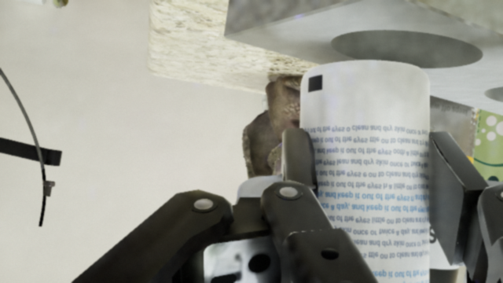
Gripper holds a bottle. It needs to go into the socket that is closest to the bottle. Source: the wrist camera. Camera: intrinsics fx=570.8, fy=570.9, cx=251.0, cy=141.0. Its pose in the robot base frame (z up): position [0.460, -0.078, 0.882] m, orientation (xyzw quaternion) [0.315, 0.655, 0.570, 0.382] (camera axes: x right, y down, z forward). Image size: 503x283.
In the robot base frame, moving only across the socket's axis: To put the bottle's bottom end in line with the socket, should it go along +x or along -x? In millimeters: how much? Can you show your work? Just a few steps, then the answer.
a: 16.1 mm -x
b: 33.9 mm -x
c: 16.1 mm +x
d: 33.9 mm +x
Move right ≈ 10.4 mm, along [-0.67, 0.74, 0.00]
Move farther from the camera ≈ -12.3 mm, along [0.74, 0.67, 0.00]
x: 10.4 × -0.67 + -12.3 × 0.74 = -16.1 mm
Final answer: a

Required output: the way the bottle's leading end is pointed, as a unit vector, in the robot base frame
[0.08, -0.08, -0.99]

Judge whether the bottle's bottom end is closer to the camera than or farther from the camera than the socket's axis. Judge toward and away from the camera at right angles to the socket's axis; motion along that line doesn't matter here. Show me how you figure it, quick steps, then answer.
Leading end at (364, 71), socket at (404, 51)
Gap along the axis ≈ 4.2 mm
Pushed straight in, it lands at (365, 57)
Its miss has a component of 10.0 px farther from the camera
Scale that way ≈ 0.82 px/mm
Offset = 10.0 / 0.82 = 12.2 mm
Final answer: Farther

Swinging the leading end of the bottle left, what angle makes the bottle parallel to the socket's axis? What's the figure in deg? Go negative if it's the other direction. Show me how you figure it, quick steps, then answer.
Leading end at (364, 71)
30 mm back along its center line: (362, 171)
If it were straight, that would be at (350, 170)
The difference has a component of 12.1 px right
At about 3.44 px/mm, that's 12.1 / 3.44 = 3.5 mm
Its tail end leans asin(3.5 / 30) = 7° that way, so its leading end points left
Final answer: -7

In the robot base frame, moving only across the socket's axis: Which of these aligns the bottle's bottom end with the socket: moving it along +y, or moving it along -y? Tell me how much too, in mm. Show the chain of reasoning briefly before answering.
Move right ≈ 10.4 mm, along [-0.67, 0.74, 0.00]
Move farther from the camera ≈ -12.3 mm, along [0.74, 0.67, 0.00]
y: 10.4 × 0.74 + -12.3 × 0.67 = -0.5 mm
Final answer: 0.5 mm -y

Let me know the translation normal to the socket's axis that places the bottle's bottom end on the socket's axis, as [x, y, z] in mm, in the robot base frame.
[-16.1, -0.6, 0.0]

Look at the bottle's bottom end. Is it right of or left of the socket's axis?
Left

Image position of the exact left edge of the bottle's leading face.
(304, 72)

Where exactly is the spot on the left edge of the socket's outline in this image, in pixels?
(330, 44)

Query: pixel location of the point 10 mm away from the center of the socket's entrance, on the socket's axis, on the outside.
(399, 86)

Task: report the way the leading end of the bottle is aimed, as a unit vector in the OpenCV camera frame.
[0.03, -1.00, 0.08]

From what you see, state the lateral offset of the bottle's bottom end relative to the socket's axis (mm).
16.1
